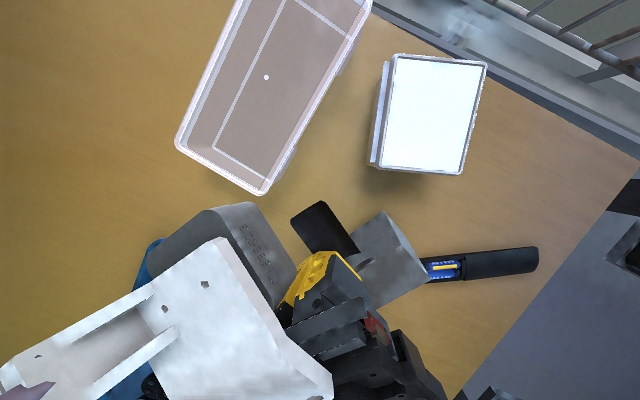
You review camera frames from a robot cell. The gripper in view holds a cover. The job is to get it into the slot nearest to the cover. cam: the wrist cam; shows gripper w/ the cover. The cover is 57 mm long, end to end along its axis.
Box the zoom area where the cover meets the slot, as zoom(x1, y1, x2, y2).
zoom(240, 180, 370, 310)
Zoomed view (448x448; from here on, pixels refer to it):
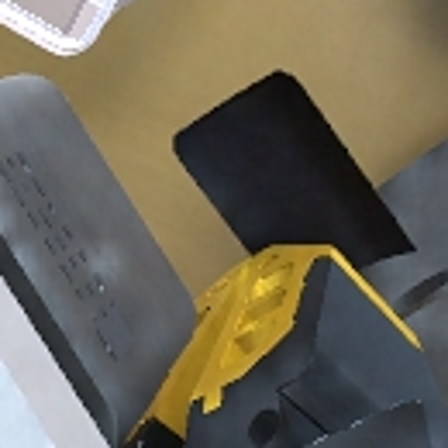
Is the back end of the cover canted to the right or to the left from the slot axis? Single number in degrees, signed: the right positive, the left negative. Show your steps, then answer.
Leading end at (354, 276)
50 mm back along its center line: (241, 123)
If it were straight, that would be at (223, 136)
The difference has a component of 22.4 px to the right
At about 4.13 px/mm, that's 22.4 / 4.13 = 5.4 mm
Its back end leans asin(5.4 / 50) = 6° that way, so its leading end points to the left
=> 6
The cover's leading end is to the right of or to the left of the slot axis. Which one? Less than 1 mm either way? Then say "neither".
left
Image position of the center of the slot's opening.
(416, 293)
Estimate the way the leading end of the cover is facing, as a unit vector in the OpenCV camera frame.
[0.57, 0.80, 0.18]
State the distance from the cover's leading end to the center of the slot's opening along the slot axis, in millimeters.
15.1
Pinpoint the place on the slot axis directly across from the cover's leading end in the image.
(379, 253)
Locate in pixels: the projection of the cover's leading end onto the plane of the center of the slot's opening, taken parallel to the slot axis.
(392, 316)
